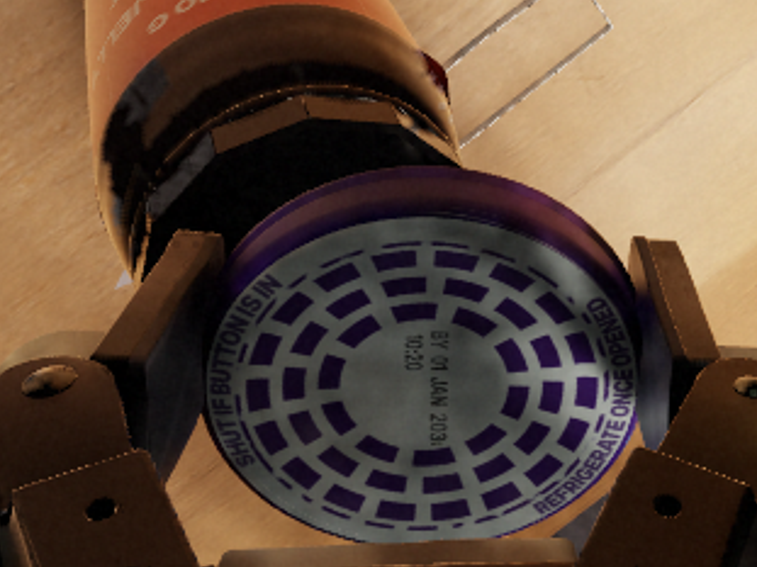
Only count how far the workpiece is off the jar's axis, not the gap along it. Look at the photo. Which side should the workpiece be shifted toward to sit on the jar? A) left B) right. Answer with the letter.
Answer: A
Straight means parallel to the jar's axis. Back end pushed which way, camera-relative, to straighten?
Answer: Away from the camera.
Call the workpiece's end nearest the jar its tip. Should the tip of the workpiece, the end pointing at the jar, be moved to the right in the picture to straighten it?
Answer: No
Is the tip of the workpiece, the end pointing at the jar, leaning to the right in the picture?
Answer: Yes
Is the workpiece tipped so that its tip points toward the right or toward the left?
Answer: Its tip points toward the right.
